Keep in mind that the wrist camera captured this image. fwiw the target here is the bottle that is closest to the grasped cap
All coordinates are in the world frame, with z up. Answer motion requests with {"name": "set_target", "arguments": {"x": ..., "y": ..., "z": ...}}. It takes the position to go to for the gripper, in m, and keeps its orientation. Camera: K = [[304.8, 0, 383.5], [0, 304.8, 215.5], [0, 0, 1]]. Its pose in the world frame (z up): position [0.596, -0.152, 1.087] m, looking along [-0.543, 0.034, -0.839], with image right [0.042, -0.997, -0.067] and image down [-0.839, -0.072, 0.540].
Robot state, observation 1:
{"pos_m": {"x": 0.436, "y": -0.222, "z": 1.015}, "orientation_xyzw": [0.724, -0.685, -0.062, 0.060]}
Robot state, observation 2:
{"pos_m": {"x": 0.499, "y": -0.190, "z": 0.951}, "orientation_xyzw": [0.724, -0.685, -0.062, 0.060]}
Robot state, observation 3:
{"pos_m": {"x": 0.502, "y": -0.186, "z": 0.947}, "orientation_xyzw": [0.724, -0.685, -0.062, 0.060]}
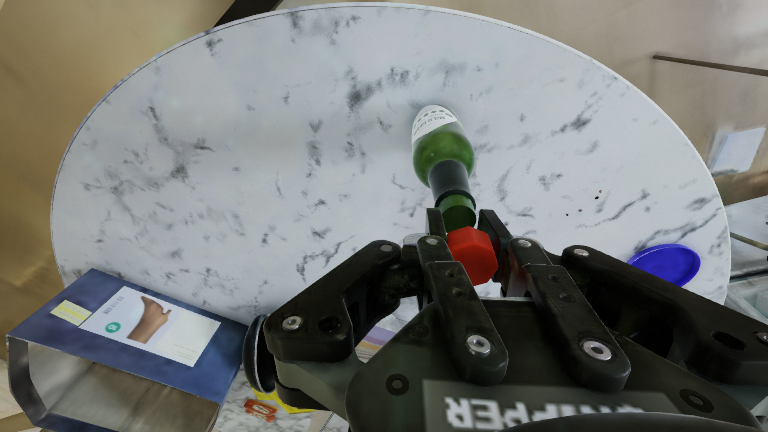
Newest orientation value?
[0.724, -0.685, -0.062, 0.060]

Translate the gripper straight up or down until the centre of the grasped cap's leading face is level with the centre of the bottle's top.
{"name": "set_target", "arguments": {"x": 0.502, "y": -0.186, "z": 0.920}}
